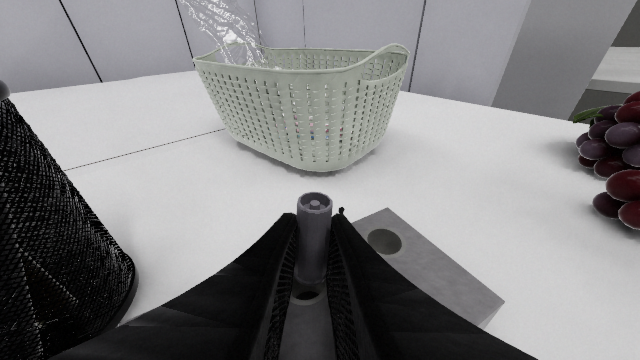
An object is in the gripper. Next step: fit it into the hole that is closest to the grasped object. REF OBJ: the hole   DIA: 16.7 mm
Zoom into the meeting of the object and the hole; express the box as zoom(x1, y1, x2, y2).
zoom(250, 170, 390, 310)
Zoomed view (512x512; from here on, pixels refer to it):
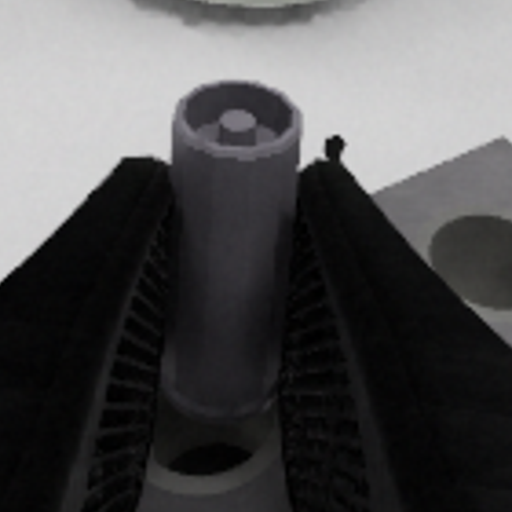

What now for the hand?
Tilt the object's top 5° left and 3° closer to the camera, pivoting on its leading end. Shift the object 2.4 mm left and 3.0 mm closer to the camera. Then guide it straight in.

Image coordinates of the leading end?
[221, 368]

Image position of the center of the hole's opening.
[204, 404]

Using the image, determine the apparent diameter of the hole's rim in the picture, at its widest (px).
146 px

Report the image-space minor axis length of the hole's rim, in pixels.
131 px

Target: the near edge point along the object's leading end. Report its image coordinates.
[227, 425]

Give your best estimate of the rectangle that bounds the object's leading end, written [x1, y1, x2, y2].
[157, 317, 285, 425]

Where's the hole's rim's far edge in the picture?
[199, 343]

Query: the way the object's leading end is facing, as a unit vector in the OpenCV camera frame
[-0.06, 0.86, 0.50]

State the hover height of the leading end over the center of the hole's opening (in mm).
2.2 mm

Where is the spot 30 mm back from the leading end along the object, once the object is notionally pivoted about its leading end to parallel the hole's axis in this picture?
[207, 177]

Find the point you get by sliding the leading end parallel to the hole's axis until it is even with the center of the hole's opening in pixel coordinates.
[222, 379]
